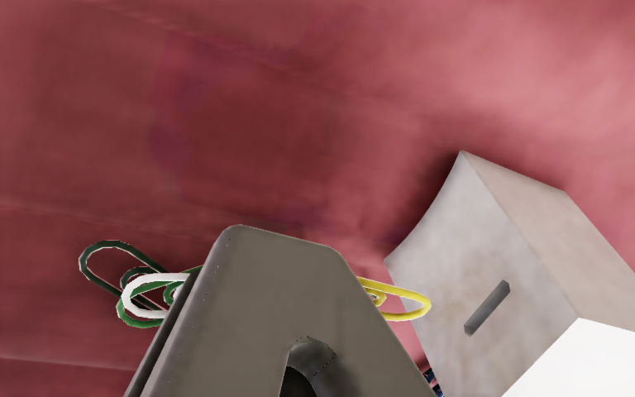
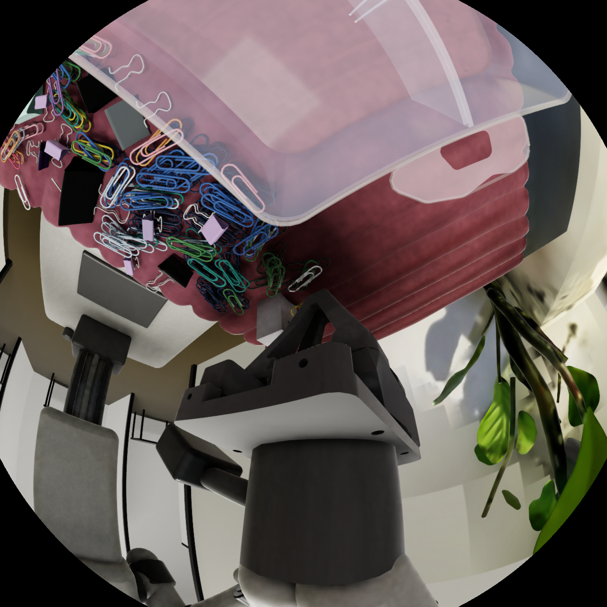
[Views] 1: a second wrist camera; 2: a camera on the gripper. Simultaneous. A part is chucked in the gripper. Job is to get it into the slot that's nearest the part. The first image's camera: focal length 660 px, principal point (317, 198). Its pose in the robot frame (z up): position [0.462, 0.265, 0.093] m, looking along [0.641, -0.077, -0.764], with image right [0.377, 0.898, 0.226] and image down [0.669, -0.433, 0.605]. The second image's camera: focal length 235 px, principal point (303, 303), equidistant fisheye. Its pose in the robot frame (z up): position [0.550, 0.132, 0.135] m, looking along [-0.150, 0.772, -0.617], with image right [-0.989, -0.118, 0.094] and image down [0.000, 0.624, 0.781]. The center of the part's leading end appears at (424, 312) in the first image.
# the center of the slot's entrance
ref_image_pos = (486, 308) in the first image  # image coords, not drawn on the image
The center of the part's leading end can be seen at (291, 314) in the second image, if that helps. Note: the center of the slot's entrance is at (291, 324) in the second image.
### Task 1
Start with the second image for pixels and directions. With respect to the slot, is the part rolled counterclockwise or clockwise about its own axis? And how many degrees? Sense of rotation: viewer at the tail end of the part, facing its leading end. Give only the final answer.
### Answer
Clockwise, 23 deg

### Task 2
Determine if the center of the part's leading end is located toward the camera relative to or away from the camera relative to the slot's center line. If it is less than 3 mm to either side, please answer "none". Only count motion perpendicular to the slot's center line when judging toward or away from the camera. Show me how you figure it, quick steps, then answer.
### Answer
The second image: leading end at (291, 314), slot at (291, 324)
The first image: leading end at (424, 312), slot at (486, 308)
Let g be the gap along the axis, d the offset away from the second image's camera, and s the offset downward in the second image
s ≈ -6.6 mm
In the second image it looks 2.8 mm out along the axis: 0.9 g + 0.43 d + 0.01 s = 2.8
In the first image it looks 2.4 mm across the axis (down is positive): -1.0 d - 0.03 s = 2.4
Solving: g = 4.2 mm, d = -2.2 mm
Final answer: none

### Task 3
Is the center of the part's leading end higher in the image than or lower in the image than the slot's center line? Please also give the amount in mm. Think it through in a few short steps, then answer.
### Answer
Leading end at (291, 314), slot at (291, 324)
Gap along the axis ≈ 4.2 mm
Pushed straight in, it lands at (286, 316)
Its miss has a component of 9.2 px up in the image
Scale that way ≈ 1.4 px/mm
Offset = 9.2 / 1.4 = 6.6 mm
Final answer: Higher, 6.6 mm

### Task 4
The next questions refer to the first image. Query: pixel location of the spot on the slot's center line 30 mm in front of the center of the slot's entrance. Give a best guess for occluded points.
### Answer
(279, 257)

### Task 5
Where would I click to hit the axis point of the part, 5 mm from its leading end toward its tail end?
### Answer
(394, 305)

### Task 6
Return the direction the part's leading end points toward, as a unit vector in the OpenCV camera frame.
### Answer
[0.86, 0.27, 0.43]

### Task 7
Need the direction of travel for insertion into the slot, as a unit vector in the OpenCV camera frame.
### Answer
[0.85, 0.26, 0.46]

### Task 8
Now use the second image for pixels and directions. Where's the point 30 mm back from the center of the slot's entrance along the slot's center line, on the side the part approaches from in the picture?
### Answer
(328, 308)

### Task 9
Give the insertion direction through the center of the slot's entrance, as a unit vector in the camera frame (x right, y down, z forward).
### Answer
[-0.85, 0.38, 0.36]

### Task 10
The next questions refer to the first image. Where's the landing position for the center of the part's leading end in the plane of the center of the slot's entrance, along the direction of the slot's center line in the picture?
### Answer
(449, 318)
